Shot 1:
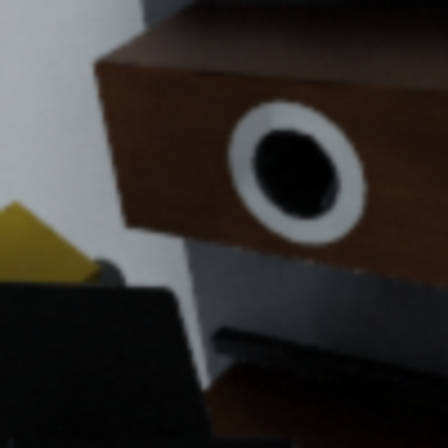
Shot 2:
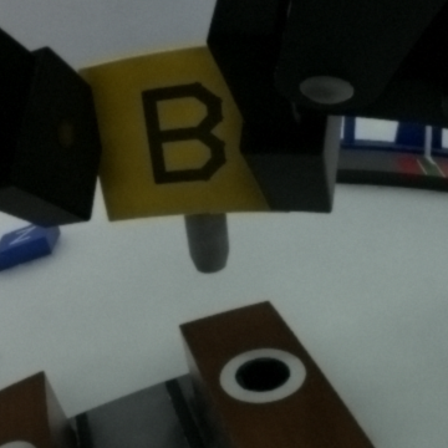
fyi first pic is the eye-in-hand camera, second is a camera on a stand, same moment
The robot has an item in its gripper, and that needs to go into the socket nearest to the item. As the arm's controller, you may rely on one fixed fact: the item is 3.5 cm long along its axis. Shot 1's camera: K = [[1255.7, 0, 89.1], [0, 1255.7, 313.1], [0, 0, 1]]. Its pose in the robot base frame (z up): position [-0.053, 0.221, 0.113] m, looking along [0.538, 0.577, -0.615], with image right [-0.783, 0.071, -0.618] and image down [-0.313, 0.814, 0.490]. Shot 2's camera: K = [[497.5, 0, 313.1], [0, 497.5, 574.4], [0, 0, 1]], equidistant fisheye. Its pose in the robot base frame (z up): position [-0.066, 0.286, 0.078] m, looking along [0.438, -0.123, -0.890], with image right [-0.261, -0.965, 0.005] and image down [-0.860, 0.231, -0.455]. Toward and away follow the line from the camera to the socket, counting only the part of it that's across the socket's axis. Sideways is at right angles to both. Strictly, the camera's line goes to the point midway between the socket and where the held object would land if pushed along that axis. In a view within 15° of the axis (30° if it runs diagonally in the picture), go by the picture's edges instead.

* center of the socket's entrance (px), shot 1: (295, 174)
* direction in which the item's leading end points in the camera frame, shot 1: [0.63, -0.47, 0.62]
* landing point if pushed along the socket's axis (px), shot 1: (213, 198)
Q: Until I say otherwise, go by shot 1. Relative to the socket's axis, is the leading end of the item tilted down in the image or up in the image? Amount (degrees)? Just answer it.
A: down, 1°
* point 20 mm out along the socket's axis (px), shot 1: (166, 279)
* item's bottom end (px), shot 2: (211, 267)
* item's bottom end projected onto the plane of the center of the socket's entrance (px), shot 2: (223, 349)
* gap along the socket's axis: 16.5 mm
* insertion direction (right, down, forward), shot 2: [0.00, 0.46, 0.89]
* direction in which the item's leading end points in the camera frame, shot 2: [-0.01, 0.47, 0.88]
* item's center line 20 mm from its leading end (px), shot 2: (197, 147)
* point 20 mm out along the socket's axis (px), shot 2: (253, 267)
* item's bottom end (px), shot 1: (109, 279)
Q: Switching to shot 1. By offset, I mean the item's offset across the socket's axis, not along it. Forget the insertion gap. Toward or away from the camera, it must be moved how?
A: Toward the camera
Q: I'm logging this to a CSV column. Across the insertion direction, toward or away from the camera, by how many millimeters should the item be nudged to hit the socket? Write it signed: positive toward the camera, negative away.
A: 9.8
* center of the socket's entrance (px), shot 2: (262, 374)
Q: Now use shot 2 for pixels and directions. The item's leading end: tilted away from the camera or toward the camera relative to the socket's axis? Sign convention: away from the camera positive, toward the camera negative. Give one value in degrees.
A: -1
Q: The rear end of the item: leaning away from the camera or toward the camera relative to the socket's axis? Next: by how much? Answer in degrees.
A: away, 1°
